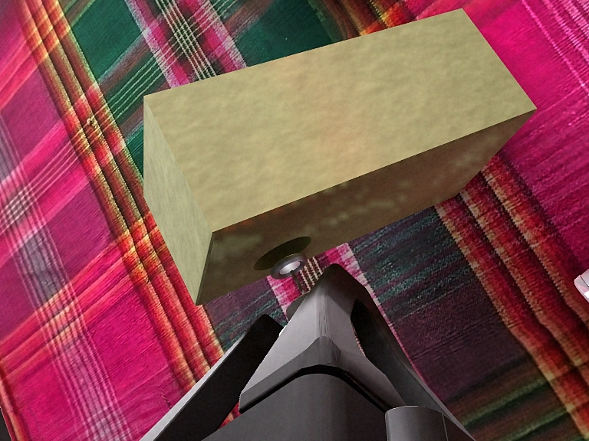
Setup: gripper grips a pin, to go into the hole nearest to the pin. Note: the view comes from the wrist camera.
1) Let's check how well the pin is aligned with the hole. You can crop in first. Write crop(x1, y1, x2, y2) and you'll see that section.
crop(220, 200, 340, 320)
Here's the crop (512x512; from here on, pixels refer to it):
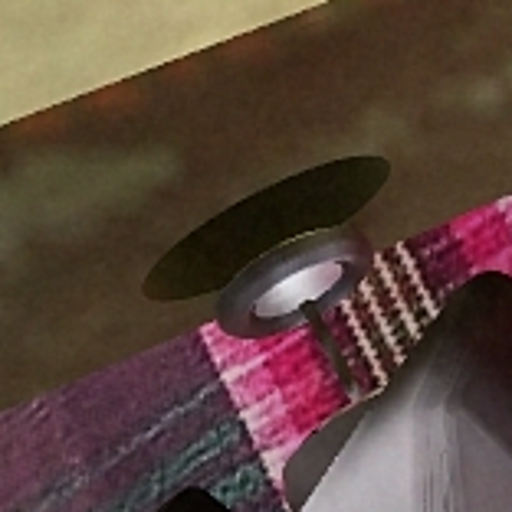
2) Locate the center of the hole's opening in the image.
(267, 229)
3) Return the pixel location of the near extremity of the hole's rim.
(249, 196)
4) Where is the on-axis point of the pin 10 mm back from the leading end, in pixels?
(348, 380)
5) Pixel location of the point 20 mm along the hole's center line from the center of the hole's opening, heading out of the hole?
(403, 482)
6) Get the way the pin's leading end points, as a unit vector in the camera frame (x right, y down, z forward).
[-0.46, -0.80, 0.39]
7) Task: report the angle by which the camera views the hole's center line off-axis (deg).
75°
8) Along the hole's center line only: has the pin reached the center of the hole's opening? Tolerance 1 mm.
Yes
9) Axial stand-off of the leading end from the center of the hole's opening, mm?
0.7 mm
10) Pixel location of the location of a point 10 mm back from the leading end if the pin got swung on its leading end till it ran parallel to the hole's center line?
(348, 383)
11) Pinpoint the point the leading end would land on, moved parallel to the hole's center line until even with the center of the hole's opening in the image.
(279, 256)
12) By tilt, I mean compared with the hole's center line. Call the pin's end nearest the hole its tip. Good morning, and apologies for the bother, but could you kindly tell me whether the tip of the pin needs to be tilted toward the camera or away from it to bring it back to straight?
Toward
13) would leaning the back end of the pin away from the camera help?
yes
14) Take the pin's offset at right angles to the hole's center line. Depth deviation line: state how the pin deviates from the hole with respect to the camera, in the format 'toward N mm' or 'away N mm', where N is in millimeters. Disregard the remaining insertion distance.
away 8.1 mm
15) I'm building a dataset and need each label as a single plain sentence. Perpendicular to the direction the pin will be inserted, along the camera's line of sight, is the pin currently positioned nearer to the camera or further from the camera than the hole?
It is positioned further from the camera.
